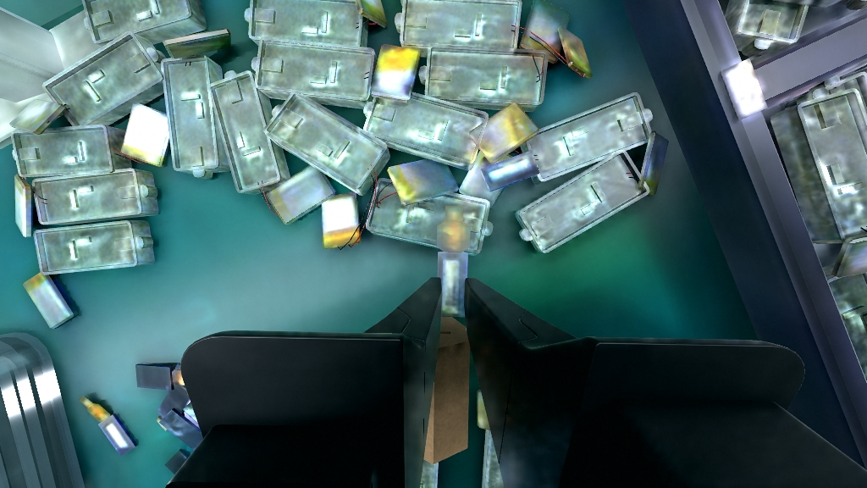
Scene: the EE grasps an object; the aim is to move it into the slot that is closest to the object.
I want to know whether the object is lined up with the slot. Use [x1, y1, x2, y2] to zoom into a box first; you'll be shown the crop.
[390, 210, 570, 390]
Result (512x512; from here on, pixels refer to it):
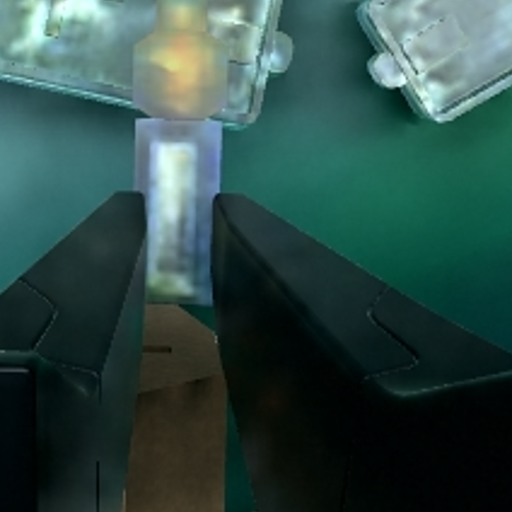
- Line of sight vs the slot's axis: 68 deg
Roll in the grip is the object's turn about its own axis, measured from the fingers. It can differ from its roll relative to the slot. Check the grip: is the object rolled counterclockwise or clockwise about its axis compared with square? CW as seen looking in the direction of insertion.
Clockwise
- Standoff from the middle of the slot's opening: 9.0 mm
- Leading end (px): (174, 303)
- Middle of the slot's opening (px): (127, 349)
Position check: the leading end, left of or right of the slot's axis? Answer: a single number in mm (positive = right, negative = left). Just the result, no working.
6.6
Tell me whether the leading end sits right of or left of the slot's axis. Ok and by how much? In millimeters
6.6 mm right
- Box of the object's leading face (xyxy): [131, 299, 216, 307]
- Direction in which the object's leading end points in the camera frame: [-0.02, 1.00, 0.02]
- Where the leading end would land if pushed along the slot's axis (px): (172, 366)
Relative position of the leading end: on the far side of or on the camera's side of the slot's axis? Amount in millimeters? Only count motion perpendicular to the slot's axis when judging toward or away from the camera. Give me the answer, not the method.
5.8 mm to the camera's side
